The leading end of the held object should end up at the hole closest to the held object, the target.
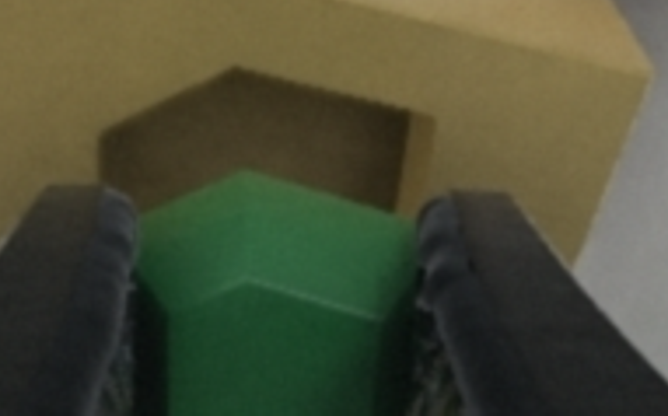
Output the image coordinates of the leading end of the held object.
(268, 279)
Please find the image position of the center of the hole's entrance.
(257, 212)
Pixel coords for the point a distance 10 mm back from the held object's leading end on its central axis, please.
(267, 346)
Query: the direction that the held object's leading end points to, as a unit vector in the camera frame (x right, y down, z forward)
[0.01, -0.18, 0.98]
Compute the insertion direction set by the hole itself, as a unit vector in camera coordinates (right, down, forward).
[-0.08, -0.34, 0.94]
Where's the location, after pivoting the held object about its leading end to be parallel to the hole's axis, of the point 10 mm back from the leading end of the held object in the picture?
(283, 370)
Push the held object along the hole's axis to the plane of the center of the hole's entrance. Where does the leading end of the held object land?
(257, 216)
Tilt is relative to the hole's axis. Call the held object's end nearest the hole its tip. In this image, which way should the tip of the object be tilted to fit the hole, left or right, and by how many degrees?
Left, 3.8 degrees
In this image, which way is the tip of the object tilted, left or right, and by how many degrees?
Right, 3.8 degrees
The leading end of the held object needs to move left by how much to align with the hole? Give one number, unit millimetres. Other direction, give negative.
-0.1
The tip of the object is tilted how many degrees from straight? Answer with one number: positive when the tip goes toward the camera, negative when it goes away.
-9.8°
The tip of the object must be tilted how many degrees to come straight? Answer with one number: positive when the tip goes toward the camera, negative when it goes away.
+9.8°
